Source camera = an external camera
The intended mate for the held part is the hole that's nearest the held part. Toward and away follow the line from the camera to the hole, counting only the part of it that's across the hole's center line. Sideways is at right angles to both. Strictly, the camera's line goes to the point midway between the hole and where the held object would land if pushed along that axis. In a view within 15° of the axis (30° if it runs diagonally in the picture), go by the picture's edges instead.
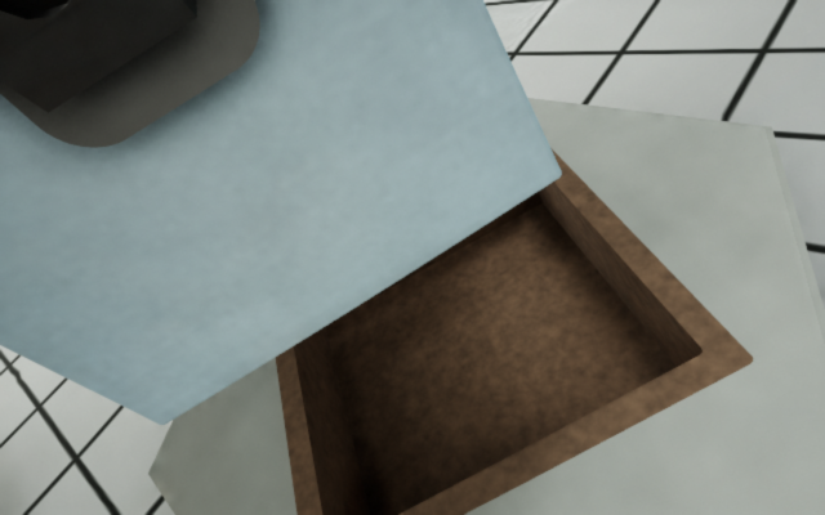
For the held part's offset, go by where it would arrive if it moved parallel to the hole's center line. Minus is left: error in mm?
-5.8 mm
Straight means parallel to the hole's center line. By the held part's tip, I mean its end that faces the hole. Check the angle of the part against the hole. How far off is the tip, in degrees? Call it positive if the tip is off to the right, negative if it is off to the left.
+4°
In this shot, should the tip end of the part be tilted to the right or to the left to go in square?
It should be tilted to the left.
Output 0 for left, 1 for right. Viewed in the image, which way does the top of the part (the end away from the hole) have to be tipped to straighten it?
1
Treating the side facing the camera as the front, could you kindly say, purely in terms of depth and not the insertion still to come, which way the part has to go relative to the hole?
Toward the front
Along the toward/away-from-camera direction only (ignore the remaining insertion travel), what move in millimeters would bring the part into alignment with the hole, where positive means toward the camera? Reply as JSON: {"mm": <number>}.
{"mm": 12.1}
